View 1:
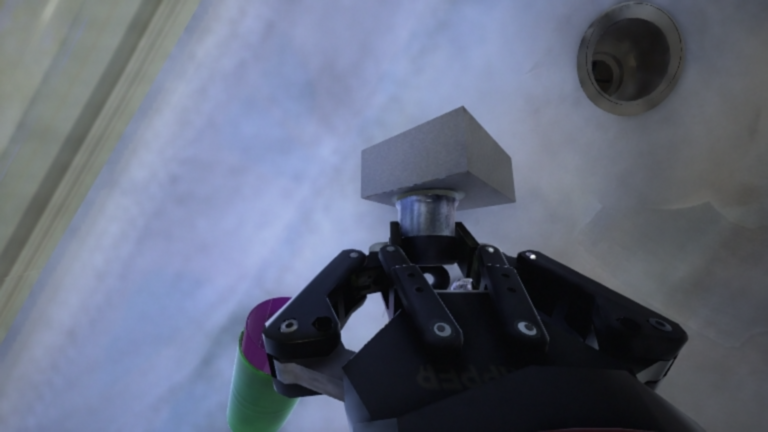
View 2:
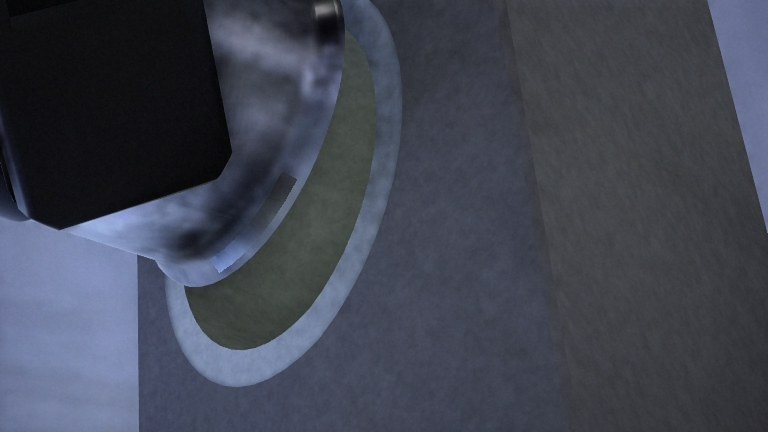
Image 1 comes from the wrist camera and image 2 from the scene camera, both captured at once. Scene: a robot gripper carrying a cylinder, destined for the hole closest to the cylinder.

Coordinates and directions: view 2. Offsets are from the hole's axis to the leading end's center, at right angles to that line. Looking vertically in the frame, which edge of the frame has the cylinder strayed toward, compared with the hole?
The top edge
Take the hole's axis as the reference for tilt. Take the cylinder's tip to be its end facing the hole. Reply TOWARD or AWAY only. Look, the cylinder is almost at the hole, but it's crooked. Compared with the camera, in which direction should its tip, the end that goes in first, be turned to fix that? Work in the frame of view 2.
AWAY
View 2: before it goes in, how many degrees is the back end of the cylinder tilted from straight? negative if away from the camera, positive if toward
-2°
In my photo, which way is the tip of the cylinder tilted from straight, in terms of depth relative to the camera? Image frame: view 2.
Toward the camera
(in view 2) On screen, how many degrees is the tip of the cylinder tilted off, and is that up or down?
3°, down
